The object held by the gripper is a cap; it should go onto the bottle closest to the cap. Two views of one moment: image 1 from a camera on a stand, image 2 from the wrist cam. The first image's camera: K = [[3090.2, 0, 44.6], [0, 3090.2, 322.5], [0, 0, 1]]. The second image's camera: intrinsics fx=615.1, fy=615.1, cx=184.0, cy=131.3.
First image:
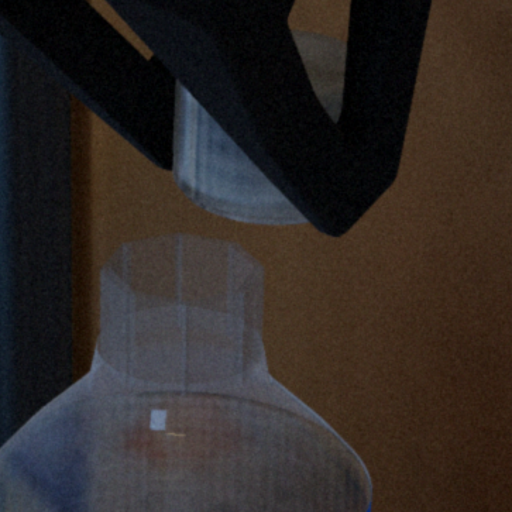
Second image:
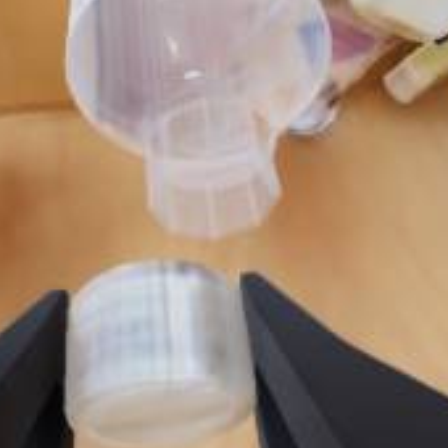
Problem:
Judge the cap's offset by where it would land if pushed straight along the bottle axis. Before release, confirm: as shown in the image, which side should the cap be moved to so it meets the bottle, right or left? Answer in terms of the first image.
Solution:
Left
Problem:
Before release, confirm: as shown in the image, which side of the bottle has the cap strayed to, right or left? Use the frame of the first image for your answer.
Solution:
Right
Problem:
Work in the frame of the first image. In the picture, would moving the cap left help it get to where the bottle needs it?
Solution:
Yes
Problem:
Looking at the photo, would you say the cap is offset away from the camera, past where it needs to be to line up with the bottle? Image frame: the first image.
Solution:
No
